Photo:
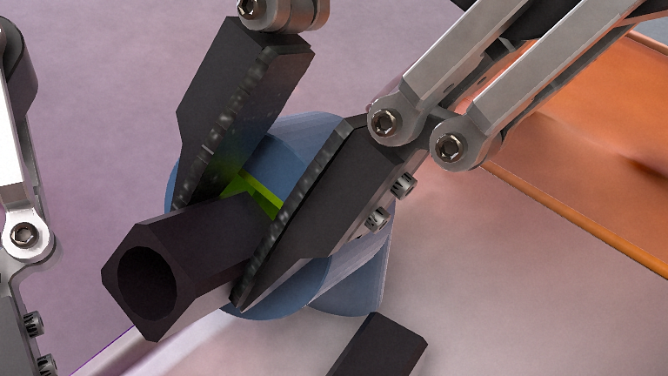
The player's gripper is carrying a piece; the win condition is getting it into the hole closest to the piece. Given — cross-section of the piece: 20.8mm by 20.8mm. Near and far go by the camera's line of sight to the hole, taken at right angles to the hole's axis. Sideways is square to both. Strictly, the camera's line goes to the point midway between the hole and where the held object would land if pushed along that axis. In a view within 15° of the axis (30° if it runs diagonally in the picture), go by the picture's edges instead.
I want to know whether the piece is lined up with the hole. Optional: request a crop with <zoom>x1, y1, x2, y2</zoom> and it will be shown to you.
<zoom>140, 80, 400, 340</zoom>
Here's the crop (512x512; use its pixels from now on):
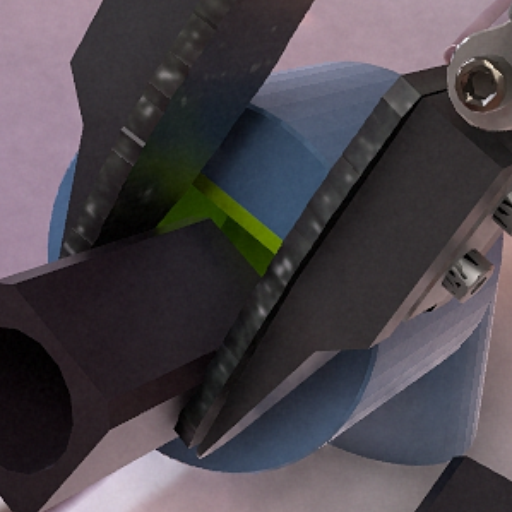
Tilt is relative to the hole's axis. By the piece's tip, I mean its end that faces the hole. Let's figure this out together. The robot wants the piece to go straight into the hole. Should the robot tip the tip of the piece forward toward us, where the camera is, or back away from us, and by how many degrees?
Back away from us, 2 degrees.
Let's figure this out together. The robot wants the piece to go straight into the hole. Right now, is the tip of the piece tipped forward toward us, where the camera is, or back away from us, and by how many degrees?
Forward toward us, 2 degrees.
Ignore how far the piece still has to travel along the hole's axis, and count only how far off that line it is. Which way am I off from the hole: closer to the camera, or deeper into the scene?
Closer to the camera.
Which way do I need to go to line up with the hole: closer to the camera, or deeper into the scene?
Deeper into the scene.
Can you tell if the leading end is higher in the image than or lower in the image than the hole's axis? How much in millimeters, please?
Lower, 3.6 mm
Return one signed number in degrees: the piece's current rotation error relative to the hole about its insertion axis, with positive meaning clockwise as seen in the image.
10
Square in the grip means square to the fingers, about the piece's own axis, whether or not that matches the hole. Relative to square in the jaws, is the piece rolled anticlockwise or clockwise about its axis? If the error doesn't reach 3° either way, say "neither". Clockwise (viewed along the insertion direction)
Clockwise
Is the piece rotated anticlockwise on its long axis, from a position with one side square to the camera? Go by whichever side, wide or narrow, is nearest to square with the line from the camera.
Yes
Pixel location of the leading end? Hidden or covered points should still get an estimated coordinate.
(215,311)
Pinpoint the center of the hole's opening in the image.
(202,288)
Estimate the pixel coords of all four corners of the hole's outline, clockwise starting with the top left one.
(178,173), (302,277), (225,400), (109,298)
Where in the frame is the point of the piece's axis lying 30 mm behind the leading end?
(66,377)
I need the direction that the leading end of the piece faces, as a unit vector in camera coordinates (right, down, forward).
[0.46, -0.19, 0.87]
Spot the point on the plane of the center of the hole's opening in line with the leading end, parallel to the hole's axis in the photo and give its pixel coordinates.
(221,308)
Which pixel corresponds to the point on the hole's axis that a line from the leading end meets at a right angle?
(195,290)
